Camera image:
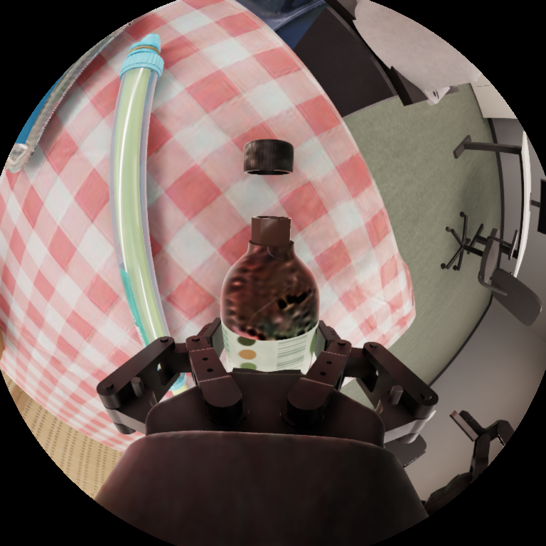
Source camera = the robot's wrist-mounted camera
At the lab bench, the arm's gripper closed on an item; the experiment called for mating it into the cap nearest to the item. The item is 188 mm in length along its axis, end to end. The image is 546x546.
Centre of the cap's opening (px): [268, 172]
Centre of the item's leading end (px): [272, 217]
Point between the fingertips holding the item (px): [269, 331]
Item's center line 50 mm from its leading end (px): [270, 296]
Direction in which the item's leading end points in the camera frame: [0.03, -0.94, -0.34]
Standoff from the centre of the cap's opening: 26.1 mm
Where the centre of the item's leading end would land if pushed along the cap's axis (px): [272, 171]

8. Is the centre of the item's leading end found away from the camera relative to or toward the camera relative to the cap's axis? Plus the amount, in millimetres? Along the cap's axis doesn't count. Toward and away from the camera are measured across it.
Can't tell exactly from this view: somewhere between 22.0 mm toward and 1.0 mm toward. A closer look or another angle would help.

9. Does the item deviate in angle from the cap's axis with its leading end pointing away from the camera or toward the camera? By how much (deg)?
Away, 2°
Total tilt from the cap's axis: 2°
